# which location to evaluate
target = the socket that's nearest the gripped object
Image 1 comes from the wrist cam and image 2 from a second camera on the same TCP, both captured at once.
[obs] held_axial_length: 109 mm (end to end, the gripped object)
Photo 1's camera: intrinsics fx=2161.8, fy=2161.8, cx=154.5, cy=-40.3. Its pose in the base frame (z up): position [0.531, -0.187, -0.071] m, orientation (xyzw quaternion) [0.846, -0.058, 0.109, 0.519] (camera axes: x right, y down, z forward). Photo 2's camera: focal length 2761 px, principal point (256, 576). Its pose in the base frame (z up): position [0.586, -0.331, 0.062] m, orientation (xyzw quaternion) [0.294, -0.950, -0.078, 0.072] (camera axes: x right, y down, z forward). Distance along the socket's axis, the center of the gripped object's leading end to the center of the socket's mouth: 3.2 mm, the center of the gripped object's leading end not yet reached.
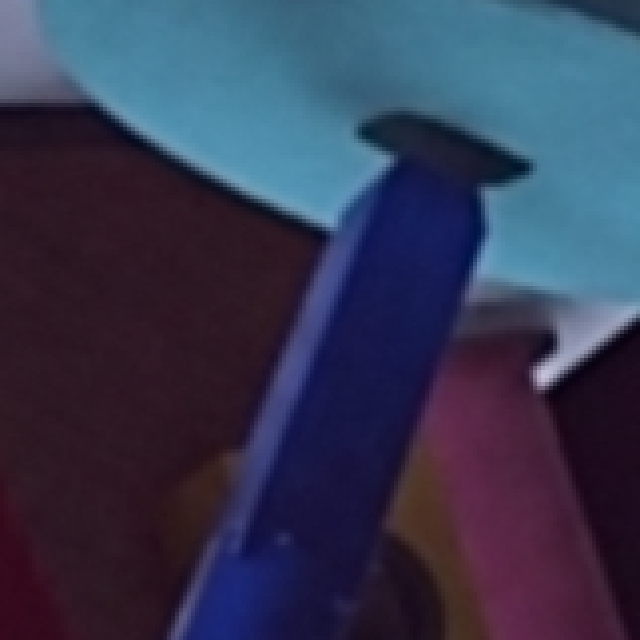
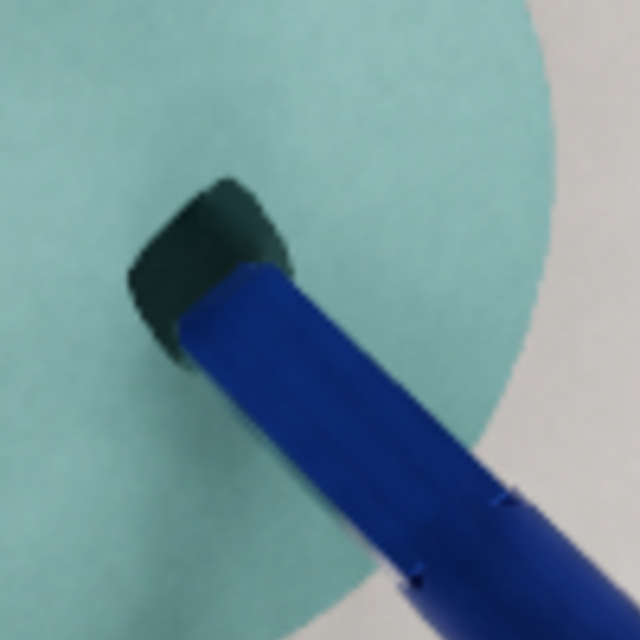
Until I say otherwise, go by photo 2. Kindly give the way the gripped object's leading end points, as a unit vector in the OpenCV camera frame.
[-0.50, -0.55, 0.67]

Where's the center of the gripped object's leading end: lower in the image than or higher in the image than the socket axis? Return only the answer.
Lower

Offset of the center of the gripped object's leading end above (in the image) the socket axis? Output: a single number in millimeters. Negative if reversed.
-1.8

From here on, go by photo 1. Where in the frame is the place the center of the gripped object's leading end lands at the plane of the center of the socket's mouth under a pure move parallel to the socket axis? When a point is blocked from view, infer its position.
(439, 141)

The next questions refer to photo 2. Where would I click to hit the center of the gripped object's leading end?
(228, 316)

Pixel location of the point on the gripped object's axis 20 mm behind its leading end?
(392, 479)

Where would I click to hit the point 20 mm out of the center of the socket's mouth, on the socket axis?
(397, 373)

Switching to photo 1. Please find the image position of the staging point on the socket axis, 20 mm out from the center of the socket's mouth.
(359, 428)

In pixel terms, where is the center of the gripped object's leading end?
(427, 184)

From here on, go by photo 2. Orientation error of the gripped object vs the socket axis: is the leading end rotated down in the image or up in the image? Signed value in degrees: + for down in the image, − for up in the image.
-11

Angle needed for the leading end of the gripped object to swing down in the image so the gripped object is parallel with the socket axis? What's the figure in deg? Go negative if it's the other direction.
11

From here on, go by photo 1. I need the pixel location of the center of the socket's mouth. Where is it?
(442, 150)

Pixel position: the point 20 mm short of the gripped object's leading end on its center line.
(328, 447)

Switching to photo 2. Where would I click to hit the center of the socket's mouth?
(211, 276)

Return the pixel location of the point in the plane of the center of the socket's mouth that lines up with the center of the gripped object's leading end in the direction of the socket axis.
(201, 302)
